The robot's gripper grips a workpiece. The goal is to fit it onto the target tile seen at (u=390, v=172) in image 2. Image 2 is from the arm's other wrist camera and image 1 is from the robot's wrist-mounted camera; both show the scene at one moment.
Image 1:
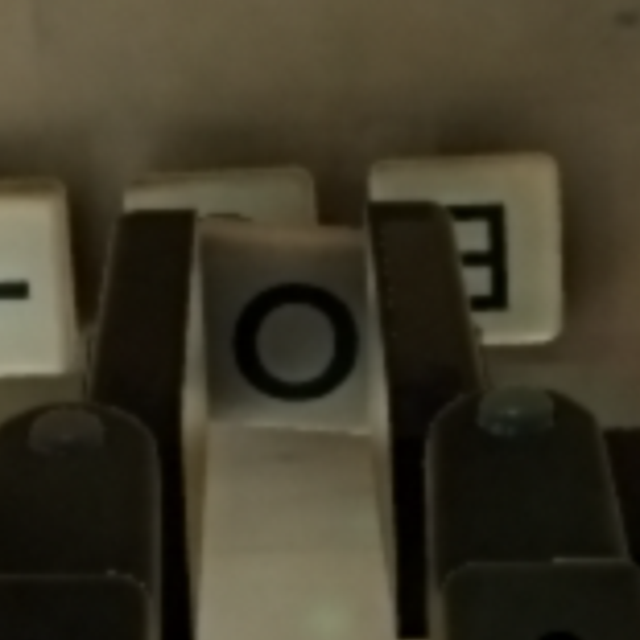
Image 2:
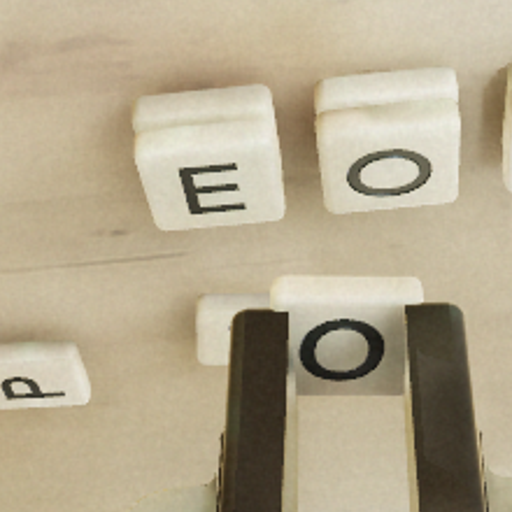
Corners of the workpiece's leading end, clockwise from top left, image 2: (271, 274), (423, 275), (406, 374), (267, 374)
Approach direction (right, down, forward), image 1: [0.05, -0.14, 0.99]
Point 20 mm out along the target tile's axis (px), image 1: (205, 318)
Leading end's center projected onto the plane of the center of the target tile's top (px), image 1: (303, 260)
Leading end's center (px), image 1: (294, 317)
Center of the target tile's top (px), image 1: (221, 269)
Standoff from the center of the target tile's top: 23.2 mm
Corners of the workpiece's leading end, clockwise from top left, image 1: (194, 213), (410, 230), (389, 415), (182, 399)
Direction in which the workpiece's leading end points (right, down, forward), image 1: [0.03, -0.37, 0.93]

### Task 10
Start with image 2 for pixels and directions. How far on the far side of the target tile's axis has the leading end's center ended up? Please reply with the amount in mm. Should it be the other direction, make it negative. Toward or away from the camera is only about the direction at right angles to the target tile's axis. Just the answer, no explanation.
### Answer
0.5
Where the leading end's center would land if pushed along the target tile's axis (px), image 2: (330, 180)

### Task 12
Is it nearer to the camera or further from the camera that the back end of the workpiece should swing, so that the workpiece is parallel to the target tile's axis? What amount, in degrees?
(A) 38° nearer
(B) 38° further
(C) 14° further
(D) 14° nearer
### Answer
C

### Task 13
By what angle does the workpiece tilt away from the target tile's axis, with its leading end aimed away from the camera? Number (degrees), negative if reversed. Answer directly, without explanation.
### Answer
14

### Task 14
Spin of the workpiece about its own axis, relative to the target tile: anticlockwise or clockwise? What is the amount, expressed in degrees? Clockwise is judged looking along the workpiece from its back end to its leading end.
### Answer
Clockwise, 8°

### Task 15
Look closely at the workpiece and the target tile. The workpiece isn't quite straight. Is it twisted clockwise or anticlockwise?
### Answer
clockwise

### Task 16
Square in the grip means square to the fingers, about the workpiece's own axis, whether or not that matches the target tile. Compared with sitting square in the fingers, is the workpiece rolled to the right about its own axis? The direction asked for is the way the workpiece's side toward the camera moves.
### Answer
Yes
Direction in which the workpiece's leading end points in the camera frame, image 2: [-0.01, -0.76, 0.64]
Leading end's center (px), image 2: (341, 326)
